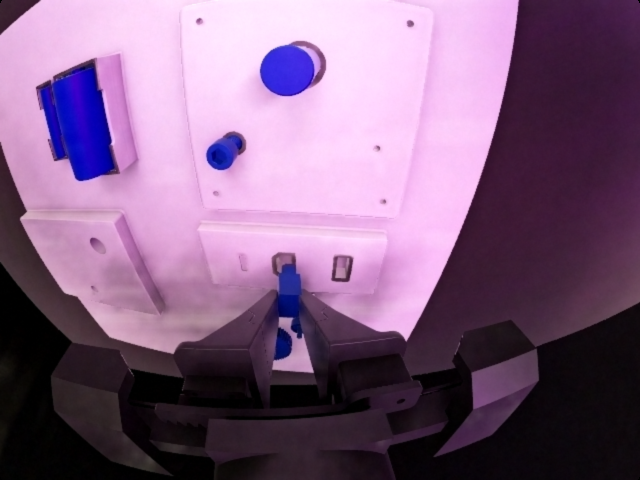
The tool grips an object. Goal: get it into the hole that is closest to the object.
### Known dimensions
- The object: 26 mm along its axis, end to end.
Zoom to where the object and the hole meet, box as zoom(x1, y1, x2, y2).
zoom(240, 220, 340, 320)
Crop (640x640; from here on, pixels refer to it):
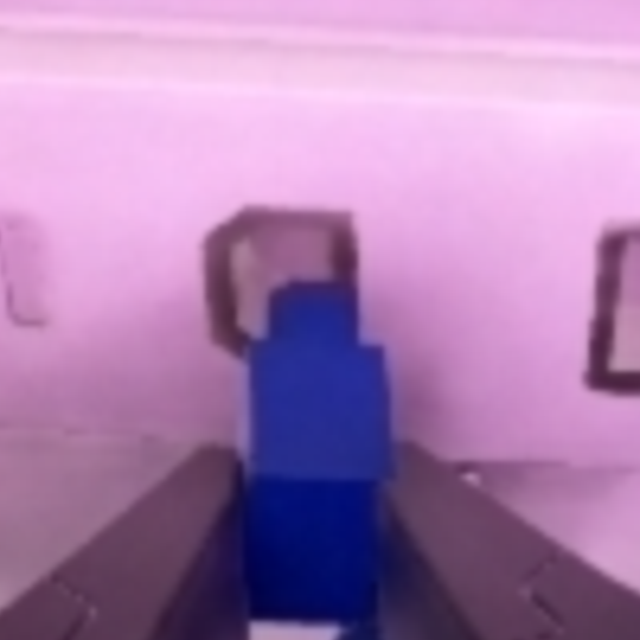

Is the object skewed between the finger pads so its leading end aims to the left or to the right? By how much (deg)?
0°
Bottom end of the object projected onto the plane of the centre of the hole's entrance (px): [309, 295]

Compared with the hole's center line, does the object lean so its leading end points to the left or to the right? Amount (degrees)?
Left, 8°

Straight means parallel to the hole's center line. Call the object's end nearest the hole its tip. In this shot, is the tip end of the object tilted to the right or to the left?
It's tilted to the left.
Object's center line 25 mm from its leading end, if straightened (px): [269, 545]
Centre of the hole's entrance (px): [281, 295]
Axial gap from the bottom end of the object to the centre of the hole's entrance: 6 mm

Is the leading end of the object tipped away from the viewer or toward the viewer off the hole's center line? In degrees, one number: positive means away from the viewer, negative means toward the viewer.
2
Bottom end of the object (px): [302, 341]
